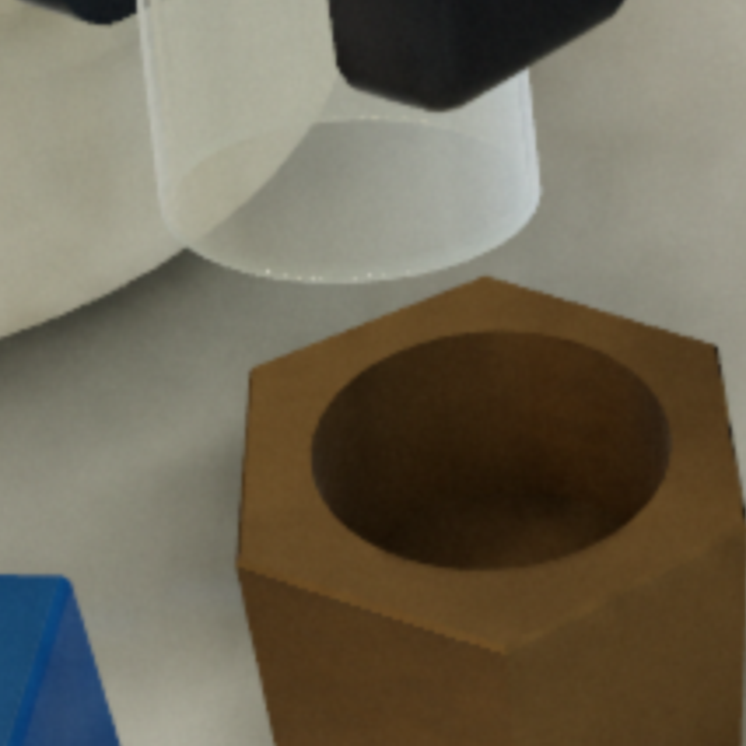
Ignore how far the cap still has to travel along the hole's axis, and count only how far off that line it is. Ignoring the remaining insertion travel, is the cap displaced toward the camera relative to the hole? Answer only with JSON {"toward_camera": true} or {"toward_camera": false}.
{"toward_camera": true}
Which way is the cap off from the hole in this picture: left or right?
left
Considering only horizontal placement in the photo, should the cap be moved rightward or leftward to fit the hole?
It should be moved rightward.
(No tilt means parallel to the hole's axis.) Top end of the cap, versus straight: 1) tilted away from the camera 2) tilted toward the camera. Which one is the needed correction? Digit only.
2
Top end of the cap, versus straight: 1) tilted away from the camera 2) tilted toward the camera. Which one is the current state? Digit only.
1
